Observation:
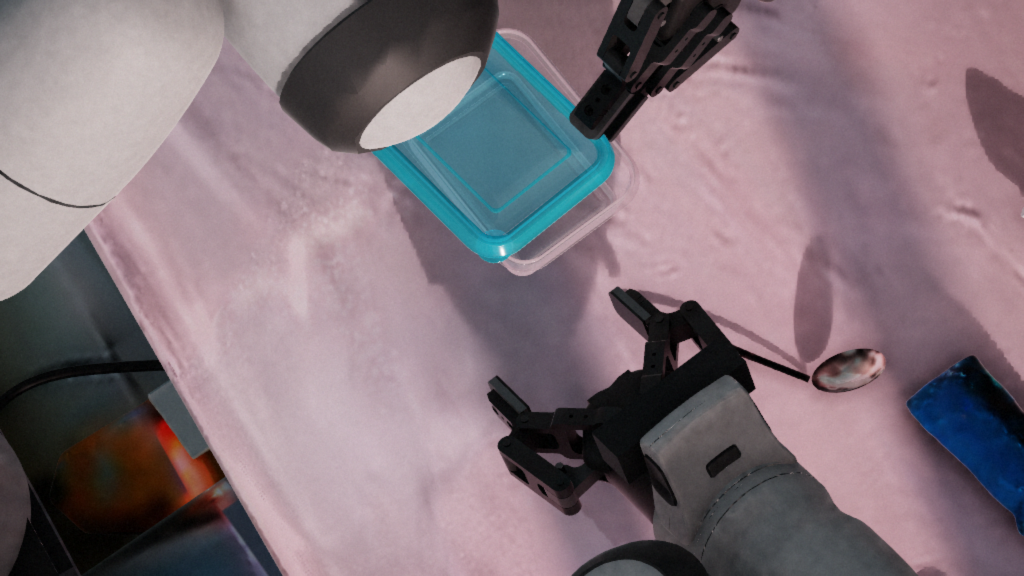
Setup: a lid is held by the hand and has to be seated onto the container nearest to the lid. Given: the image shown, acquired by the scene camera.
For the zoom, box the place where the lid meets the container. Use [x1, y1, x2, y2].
[300, 0, 860, 560]
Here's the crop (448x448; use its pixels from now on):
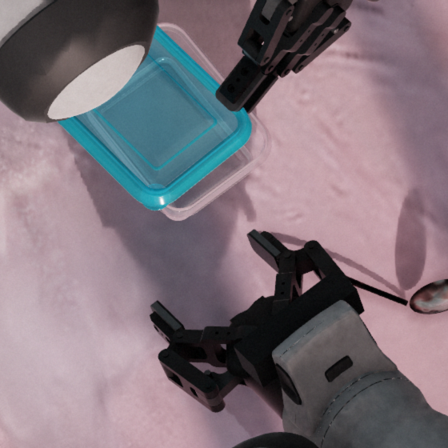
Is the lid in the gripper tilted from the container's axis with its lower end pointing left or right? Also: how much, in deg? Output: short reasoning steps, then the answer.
Lower end at (143, 108)
10 mm back along its center line: (143, 102)
If it were straight, that would be at (143, 104)
The difference has a component of 0.4 px left
At about 1.35 px/mm, that's 0.4 / 1.35 = 0.3 mm
Its top leans asin(0.3 / 10) = 2° that way, so its lower end points right
=> right, 2 deg
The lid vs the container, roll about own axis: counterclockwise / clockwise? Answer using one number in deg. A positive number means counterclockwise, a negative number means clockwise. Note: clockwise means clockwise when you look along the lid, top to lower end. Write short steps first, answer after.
Across its lower end, its midline runs from (88, 152) to (198, 66)
Matched to the container, that would run from (84, 148) to (201, 69)
So it's rolled about 4° counterclockwise
=> 4
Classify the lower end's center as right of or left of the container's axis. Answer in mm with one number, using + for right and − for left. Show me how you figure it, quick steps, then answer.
Lower end at (143, 108), container at (172, 115)
Gap along the axis ≈ 28.0 mm
Pushed straight on, it lands at (143, 121)
Its miss has a component of 29.2 px left
Scale that way ≈ 1.32 px/mm
Offset = 29.2 / 1.32 = 22.1 mm
=> -22.1
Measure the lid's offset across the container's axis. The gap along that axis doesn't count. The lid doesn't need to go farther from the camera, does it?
Yes, it does.
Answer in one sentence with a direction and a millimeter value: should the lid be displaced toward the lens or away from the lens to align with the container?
It should be displaced 6.4 mm away from the lens.
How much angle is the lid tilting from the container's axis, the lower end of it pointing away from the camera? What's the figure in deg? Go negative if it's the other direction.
-9
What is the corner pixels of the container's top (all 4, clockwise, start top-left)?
(66, 86), (170, 12), (279, 144), (175, 220)
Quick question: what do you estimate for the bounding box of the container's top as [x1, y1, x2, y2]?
[66, 12, 279, 220]
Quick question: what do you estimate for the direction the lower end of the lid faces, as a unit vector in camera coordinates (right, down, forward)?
[-0.01, 0.45, 0.89]
